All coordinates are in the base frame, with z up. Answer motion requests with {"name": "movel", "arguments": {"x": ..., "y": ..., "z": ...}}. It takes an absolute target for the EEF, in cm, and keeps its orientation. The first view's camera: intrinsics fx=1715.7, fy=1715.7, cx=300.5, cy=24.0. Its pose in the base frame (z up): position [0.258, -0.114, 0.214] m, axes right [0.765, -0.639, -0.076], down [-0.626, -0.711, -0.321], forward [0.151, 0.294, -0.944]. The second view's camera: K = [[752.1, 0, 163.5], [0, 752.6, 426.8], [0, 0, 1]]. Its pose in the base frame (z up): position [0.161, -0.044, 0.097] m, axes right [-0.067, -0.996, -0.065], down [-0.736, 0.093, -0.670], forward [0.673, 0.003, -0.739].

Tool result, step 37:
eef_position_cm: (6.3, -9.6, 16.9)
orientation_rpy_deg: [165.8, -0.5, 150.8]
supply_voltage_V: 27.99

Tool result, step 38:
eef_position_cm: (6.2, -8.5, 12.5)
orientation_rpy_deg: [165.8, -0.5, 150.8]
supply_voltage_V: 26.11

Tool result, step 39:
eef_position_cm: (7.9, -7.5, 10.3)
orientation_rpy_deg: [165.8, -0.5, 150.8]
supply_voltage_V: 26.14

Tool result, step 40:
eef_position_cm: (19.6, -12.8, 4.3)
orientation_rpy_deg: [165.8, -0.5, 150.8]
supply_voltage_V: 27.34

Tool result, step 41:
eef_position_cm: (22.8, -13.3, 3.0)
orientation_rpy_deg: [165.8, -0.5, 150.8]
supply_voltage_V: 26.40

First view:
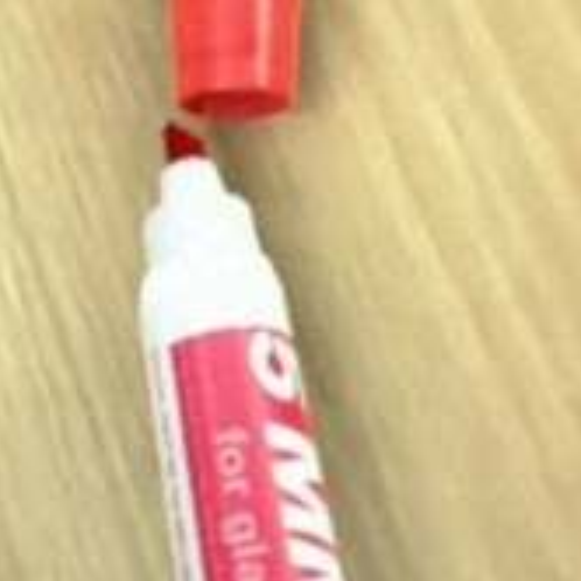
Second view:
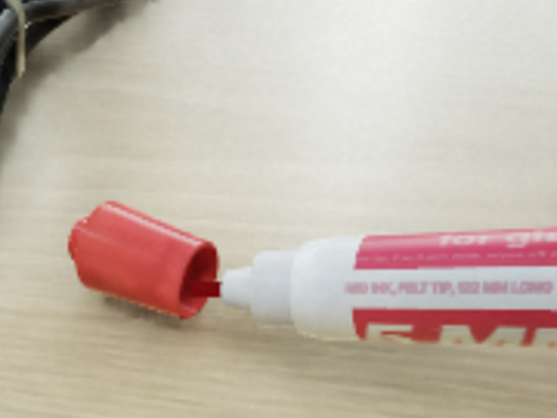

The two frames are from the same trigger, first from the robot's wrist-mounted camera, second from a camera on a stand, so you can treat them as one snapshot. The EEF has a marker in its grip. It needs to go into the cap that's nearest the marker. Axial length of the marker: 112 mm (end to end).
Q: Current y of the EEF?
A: -13.3 cm
